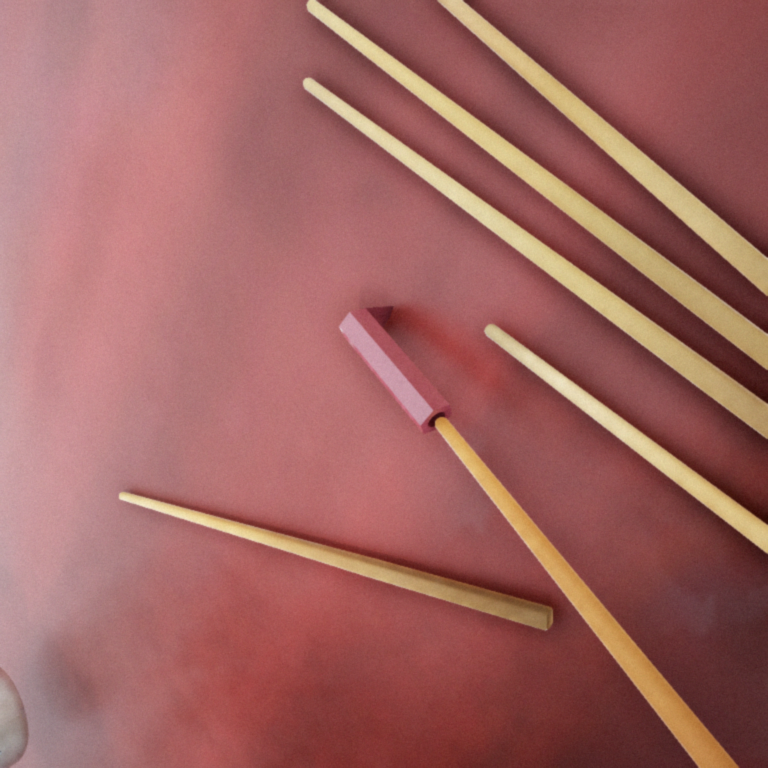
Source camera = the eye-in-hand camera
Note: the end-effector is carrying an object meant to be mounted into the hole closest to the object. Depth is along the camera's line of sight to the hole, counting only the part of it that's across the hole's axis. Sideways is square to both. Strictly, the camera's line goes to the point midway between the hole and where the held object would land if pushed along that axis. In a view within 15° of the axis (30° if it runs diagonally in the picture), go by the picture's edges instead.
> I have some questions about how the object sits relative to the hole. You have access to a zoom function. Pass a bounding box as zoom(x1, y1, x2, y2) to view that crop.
zoom(390, 390, 490, 490)
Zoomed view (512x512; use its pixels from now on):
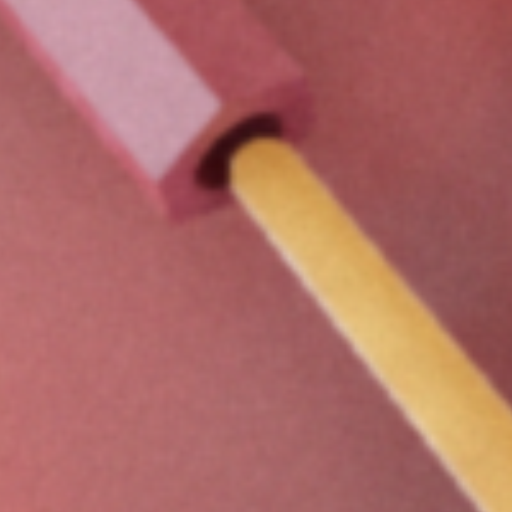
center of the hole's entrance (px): [238, 151]
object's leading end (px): [252, 157]
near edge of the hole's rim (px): [223, 133]
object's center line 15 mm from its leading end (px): [389, 327]
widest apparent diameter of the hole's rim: 109 px
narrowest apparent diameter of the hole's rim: 47 px
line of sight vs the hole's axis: 64 degrees
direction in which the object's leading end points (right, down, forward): [-0.45, -0.60, 0.66]
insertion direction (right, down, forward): [-0.54, -0.66, 0.52]
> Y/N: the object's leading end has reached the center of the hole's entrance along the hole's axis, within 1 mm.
yes
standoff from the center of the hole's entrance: 0.7 mm
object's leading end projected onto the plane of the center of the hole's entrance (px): [246, 149]
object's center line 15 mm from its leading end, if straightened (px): [407, 340]
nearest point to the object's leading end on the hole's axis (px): [245, 159]
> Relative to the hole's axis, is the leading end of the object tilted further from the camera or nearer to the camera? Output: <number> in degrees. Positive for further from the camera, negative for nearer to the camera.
11
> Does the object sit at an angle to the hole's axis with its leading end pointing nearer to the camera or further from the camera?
further
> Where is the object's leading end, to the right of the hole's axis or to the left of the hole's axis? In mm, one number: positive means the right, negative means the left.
0.4
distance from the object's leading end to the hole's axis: 0.6 mm
